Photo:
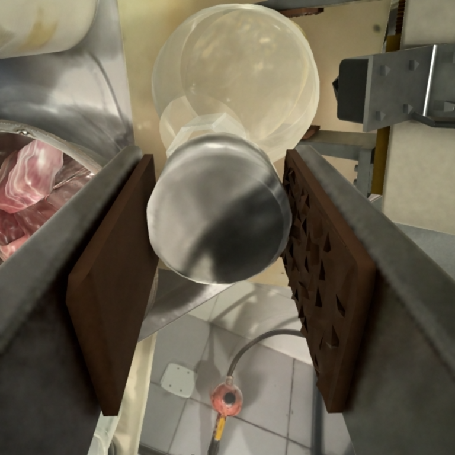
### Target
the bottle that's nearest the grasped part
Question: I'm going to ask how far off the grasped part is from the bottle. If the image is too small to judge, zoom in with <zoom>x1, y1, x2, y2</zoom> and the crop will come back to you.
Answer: <zoom>140, 50, 370, 280</zoom>
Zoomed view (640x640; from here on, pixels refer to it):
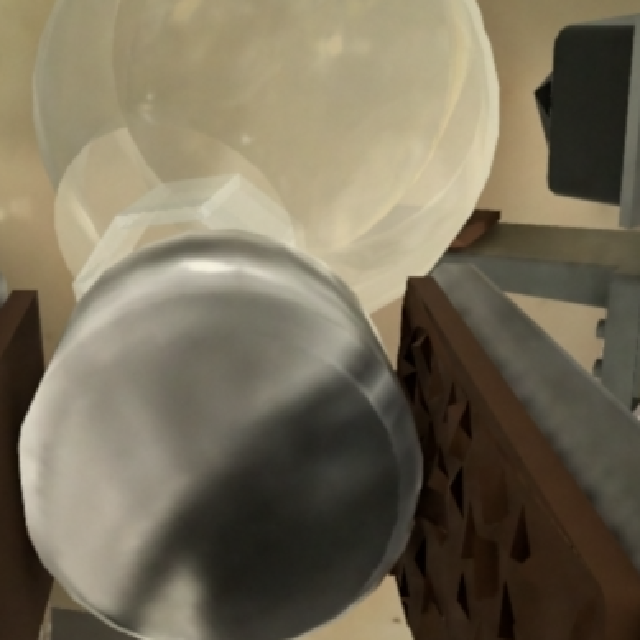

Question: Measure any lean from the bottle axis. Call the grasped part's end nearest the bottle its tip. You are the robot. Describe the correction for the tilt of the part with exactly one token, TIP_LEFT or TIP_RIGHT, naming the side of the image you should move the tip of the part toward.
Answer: TIP_RIGHT

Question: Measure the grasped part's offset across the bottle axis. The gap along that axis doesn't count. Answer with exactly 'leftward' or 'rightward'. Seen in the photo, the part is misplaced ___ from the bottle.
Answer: rightward

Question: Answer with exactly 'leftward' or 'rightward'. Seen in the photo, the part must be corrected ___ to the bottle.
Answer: leftward
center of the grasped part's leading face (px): (220, 396)
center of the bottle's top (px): (179, 317)
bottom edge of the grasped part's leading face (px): (222, 540)
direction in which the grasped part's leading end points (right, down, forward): [-0.02, -0.47, 0.88]

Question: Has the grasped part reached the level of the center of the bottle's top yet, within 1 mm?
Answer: no
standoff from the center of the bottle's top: 20 mm
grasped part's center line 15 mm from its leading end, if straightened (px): (174, 472)
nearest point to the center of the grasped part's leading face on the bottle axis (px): (120, 388)
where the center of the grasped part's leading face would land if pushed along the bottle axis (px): (265, 323)
